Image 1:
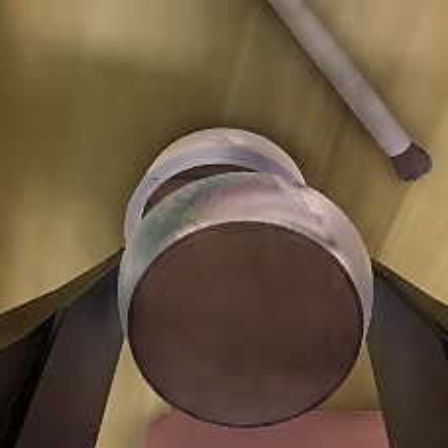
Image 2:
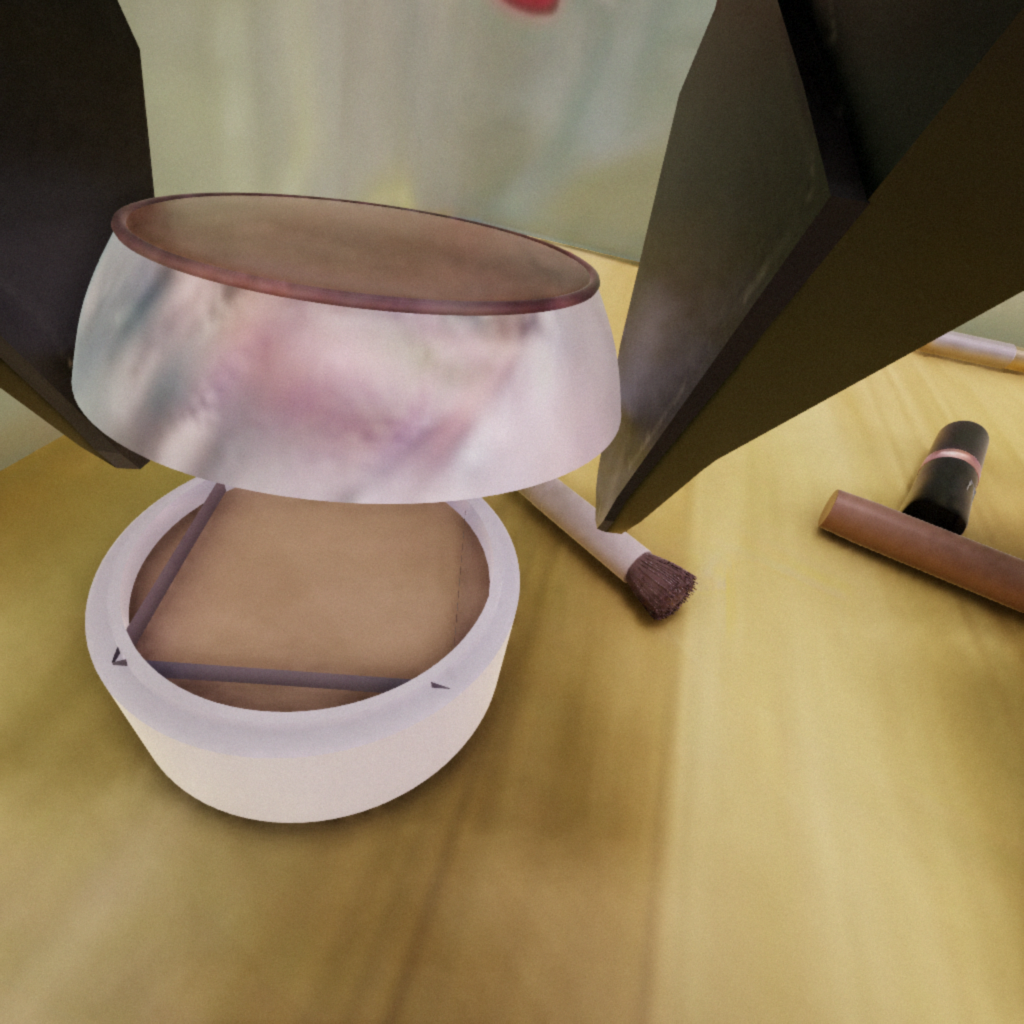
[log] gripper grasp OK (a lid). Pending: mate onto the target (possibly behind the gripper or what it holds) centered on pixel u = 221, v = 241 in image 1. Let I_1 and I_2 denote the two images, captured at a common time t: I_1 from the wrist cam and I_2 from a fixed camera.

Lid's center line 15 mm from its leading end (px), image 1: x=245, y=325
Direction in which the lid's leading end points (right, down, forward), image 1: [0.00, -0.23, 0.97]
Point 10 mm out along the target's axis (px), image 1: x=219, y=256
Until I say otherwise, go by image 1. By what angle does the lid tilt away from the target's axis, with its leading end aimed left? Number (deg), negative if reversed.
0
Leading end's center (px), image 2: x=377, y=364
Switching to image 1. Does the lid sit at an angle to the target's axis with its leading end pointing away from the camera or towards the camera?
Away
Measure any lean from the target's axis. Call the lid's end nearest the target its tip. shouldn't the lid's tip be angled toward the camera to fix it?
yes
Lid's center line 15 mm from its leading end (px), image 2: x=379, y=259
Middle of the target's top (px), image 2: x=322, y=552
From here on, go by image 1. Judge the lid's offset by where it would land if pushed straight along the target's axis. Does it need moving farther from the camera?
Yes.
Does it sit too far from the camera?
No.
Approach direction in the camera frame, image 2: [-0.14, 0.74, 0.65]
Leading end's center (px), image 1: x=245, y=294
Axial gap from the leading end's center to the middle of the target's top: 37.3 mm
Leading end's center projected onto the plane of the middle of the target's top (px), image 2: x=380, y=538
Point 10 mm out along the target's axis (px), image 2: x=318, y=512
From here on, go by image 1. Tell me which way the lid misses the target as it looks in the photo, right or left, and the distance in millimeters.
Right, 9.2 millimeters
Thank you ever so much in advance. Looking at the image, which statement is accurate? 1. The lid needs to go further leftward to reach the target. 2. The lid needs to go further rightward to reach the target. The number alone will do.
1
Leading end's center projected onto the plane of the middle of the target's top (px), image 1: x=246, y=229
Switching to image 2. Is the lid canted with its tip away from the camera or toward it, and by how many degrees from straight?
Tip toward the camera, 7°
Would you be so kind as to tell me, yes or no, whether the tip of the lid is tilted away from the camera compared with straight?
No
